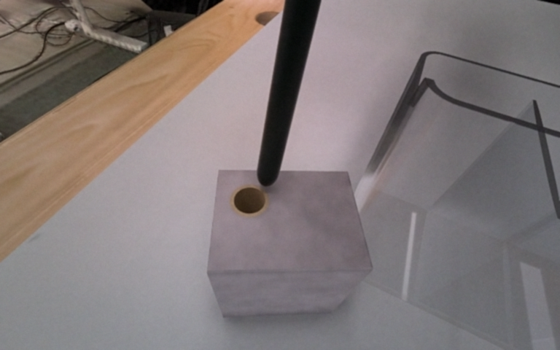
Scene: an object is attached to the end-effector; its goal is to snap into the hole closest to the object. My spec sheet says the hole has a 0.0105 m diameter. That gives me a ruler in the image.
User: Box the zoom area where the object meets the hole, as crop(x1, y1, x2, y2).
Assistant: crop(170, 110, 300, 240)
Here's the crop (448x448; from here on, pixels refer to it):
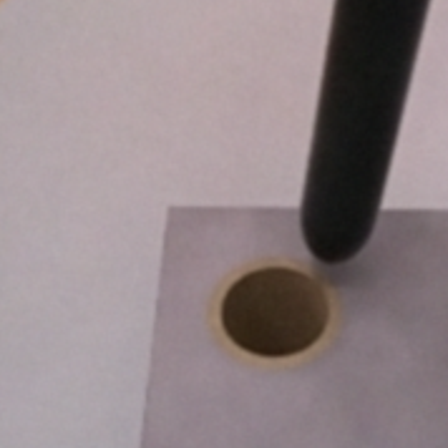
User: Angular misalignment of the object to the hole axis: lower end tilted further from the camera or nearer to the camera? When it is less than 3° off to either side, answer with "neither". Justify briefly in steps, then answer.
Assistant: If it were straight, the object would be seen about 37° from end-on
It's seen about 45° from end-on
Its top leans 45 - 37 = 8° further from the camera, so its lower end points nearer to the camera
Answer: nearer
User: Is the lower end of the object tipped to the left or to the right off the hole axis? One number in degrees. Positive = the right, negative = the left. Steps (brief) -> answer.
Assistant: Lower end at (329, 257)
20 mm back along its center line: (362, 94)
If it were straight, that would be at (339, 113)
The difference has a component of 24.0 px to the right
At about 11.91 px/mm, that's 24.0 / 11.91 = 2.0 mm
Its top leans asin(2.0 / 20) = 6° that way, so its lower end points to the left
Answer: -6
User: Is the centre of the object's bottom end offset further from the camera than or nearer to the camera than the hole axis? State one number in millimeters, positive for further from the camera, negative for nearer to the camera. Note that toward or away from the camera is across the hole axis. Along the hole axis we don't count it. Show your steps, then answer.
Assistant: Lower end at (329, 257), hole at (275, 310)
Gap along the axis ≈ 1.5 mm
Pushed straight in, it lands at (329, 266)
Its miss has a component of 45.9 px further from the camera
Scale that way ≈ 8.37 px/mm
Offset = 45.9 / 8.37 = 5.5 mm
Answer: 5.5
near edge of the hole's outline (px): (272, 358)
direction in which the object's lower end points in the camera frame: [-0.18, 0.71, 0.68]
